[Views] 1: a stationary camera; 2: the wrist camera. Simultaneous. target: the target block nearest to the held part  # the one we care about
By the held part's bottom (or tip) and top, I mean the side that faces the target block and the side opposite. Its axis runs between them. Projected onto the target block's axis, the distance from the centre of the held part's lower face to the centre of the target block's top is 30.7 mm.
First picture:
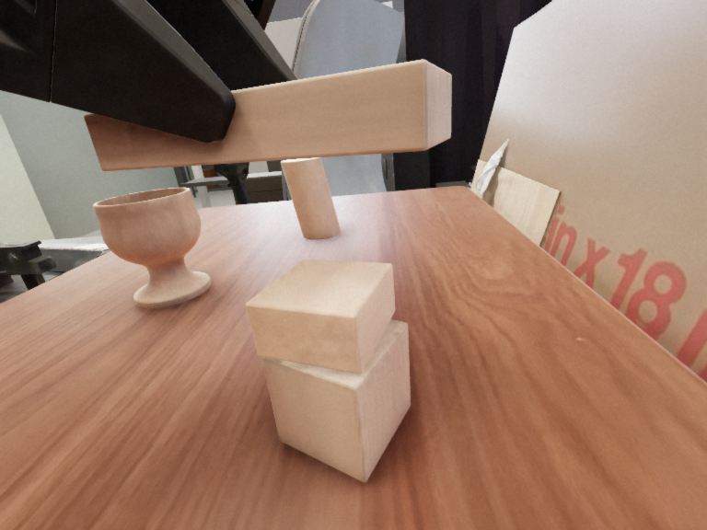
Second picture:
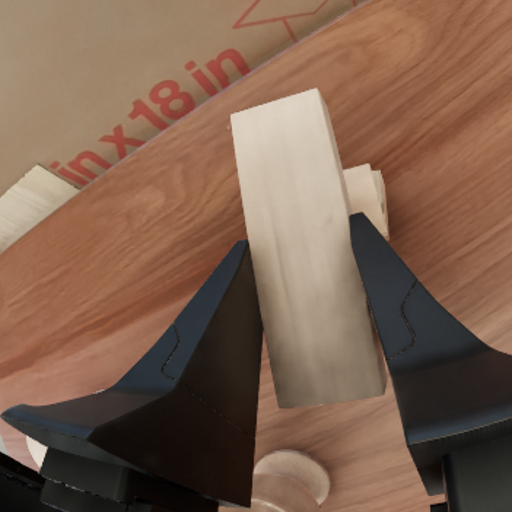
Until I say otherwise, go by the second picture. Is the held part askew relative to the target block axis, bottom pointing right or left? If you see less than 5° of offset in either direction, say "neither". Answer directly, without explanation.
neither
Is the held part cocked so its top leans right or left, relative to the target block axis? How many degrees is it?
0°
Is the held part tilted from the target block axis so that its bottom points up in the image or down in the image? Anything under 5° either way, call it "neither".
neither
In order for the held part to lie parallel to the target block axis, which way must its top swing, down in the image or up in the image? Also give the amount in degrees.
0°
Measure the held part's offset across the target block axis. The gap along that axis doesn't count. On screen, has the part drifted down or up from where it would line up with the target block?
Down
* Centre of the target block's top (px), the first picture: (323, 281)
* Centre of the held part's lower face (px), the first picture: (266, 156)
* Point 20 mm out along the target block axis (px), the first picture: (312, 203)
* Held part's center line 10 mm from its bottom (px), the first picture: (259, 114)
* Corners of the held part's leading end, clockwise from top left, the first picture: (100, 171), (184, 158), (451, 138), (427, 151)
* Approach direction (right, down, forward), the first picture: [0.10, 0.92, 0.37]
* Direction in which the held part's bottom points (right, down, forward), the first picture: [0.09, 0.92, 0.37]
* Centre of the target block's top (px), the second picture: (342, 206)
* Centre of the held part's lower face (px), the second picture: (312, 248)
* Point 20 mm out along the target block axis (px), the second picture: (333, 197)
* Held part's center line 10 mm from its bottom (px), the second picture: (304, 247)
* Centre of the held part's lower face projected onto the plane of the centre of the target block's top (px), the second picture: (330, 252)
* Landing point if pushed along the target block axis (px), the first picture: (287, 265)
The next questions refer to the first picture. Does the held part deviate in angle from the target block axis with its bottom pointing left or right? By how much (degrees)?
0°
